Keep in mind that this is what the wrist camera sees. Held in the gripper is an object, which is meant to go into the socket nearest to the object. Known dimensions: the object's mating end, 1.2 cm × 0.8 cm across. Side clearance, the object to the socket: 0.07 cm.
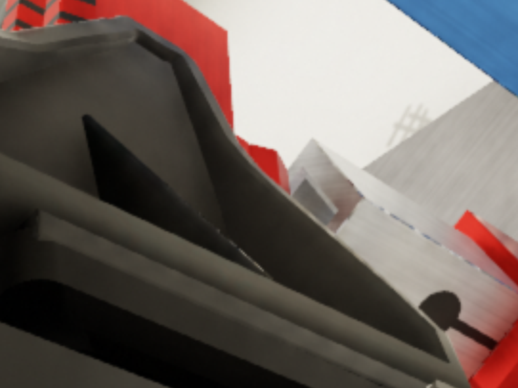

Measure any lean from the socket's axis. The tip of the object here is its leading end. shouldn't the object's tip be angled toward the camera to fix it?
no

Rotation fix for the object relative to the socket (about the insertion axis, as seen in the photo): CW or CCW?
CCW

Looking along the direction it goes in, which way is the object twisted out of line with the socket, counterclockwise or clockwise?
It's twisted 20° clockwise out of line.

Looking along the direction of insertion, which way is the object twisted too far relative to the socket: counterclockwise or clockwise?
clockwise

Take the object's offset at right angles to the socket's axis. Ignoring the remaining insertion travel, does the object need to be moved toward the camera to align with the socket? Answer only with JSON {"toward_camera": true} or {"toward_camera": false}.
{"toward_camera": false}

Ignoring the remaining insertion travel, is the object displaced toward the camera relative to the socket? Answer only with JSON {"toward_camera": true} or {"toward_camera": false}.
{"toward_camera": true}

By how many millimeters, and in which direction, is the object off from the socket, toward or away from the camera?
3.1 mm toward the camera
